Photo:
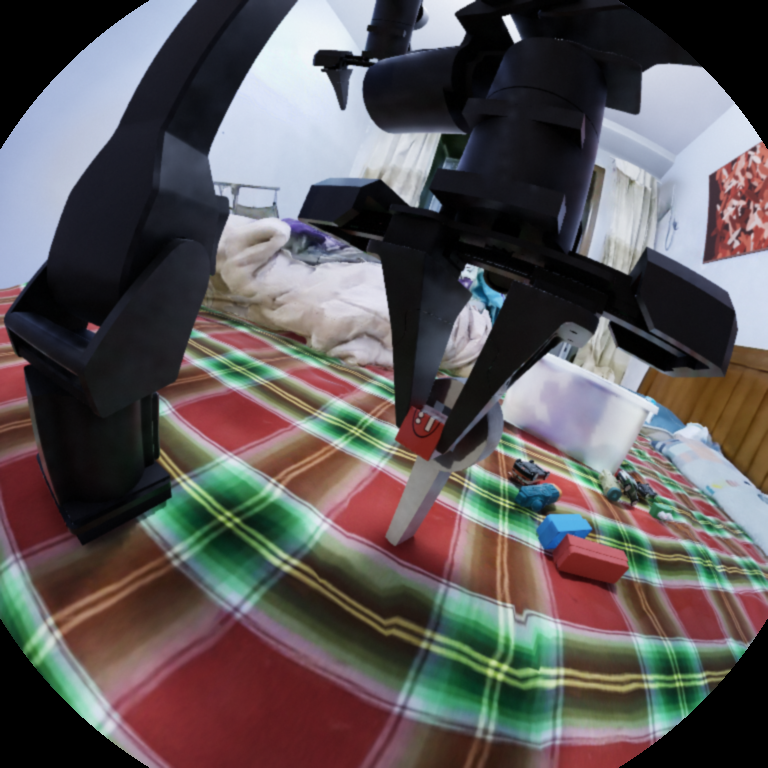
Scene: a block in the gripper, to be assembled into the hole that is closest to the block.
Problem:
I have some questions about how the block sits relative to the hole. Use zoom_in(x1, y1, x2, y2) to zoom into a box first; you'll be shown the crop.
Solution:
zoom_in(390, 380, 490, 480)
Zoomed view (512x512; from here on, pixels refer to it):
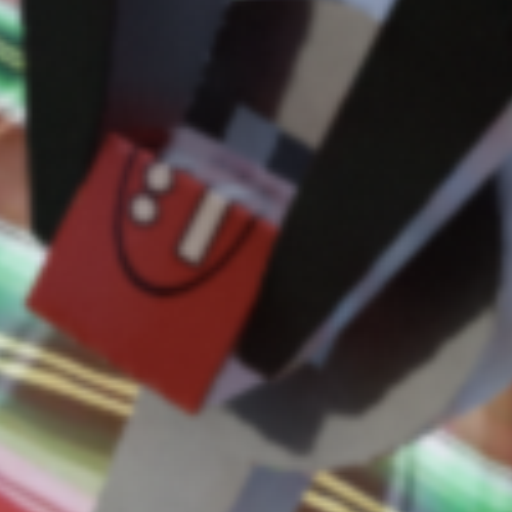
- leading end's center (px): [226, 253]
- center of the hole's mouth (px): [279, 235]
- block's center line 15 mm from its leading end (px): [161, 270]
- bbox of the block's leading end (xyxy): [107, 123, 352, 383]
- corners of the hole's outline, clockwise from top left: [238, 103], [398, 199], [320, 368], [170, 267]
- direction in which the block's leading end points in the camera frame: [0.50, 0.04, 0.87]
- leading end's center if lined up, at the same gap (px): [251, 242]
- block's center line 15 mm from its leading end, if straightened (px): [128, 277]
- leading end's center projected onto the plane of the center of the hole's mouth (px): [254, 246]
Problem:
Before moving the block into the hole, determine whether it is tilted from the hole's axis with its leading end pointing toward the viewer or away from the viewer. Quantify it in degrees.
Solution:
away, 12 deg
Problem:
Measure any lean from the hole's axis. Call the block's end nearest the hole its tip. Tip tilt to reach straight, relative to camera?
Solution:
12° toward the camera.
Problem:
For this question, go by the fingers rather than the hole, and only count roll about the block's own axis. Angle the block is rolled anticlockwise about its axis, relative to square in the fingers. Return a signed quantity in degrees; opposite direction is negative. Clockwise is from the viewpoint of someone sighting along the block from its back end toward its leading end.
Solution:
-1
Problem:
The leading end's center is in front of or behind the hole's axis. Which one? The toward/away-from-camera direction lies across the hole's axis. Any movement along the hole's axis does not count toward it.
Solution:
behind
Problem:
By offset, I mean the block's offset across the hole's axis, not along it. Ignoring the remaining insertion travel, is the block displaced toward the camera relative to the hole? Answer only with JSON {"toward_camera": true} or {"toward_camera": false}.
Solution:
{"toward_camera": false}
